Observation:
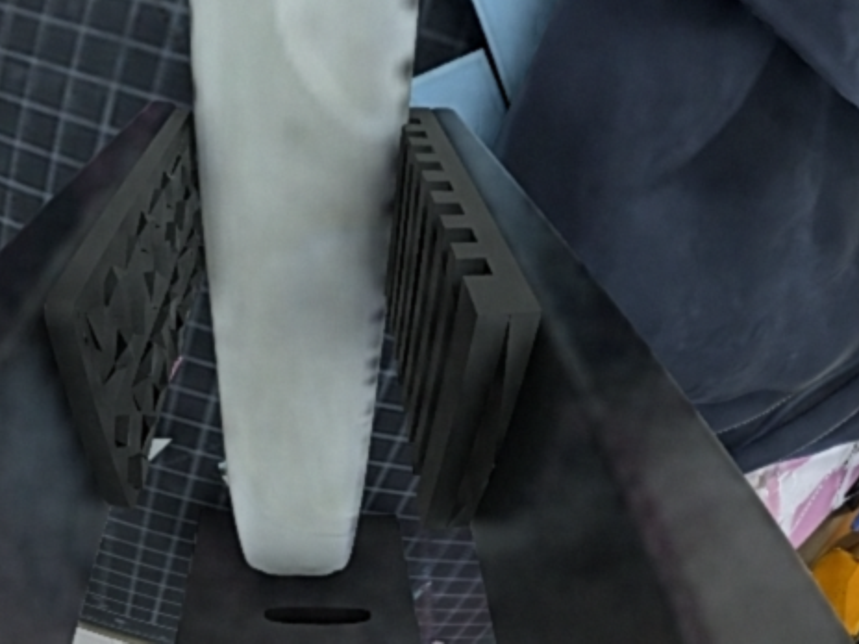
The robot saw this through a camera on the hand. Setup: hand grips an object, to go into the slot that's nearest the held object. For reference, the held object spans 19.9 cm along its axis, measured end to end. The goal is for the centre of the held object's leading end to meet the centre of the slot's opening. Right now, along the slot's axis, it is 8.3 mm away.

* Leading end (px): (297, 572)
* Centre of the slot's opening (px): (317, 616)
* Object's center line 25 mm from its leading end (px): (297, 531)
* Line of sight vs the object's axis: 22 deg
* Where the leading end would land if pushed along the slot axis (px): (296, 590)
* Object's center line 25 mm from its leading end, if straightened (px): (300, 509)
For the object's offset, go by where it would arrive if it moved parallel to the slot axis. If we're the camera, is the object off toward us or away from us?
away from us
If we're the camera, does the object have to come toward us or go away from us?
toward us
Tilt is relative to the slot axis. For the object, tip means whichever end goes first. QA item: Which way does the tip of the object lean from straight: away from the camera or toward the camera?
The tip leans 15° away from the camera.
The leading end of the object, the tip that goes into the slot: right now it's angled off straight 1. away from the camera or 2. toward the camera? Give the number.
1
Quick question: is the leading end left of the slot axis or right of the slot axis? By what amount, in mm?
5.6 mm left
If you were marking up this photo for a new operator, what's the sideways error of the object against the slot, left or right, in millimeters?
Left, 5.6 mm
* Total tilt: 15 deg
